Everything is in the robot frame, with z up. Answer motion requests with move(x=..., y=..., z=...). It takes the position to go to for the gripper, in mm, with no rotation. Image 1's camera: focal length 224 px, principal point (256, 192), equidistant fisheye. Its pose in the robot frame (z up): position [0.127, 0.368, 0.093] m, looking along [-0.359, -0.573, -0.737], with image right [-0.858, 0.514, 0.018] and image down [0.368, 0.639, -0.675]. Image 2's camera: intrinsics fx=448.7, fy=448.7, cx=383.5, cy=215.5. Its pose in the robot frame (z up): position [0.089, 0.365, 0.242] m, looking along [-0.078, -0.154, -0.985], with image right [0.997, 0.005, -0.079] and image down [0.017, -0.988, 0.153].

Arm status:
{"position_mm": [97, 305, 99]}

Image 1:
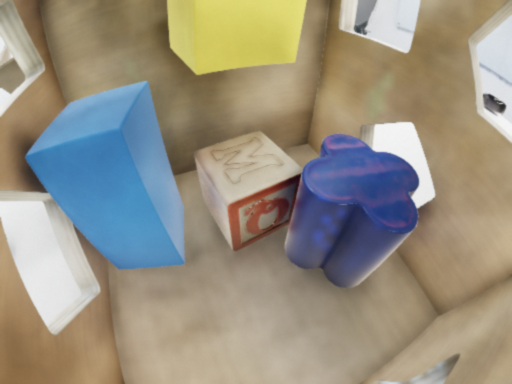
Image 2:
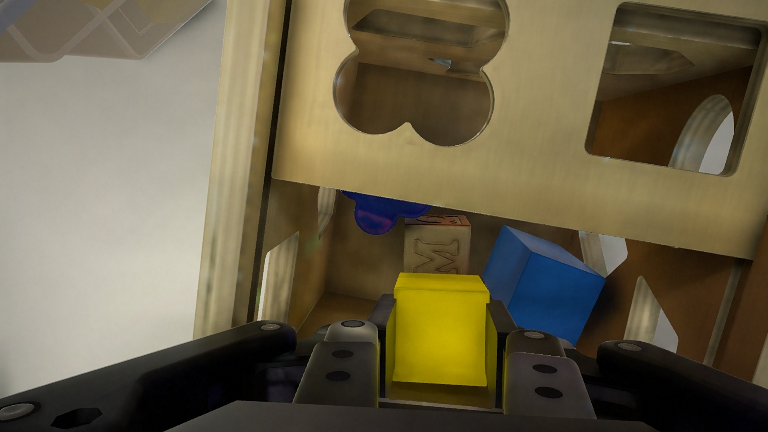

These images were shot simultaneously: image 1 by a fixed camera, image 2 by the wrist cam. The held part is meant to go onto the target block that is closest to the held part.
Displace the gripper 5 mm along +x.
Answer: move(x=102, y=305, z=99)
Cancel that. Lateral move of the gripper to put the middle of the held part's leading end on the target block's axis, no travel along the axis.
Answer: move(x=97, y=318, z=99)
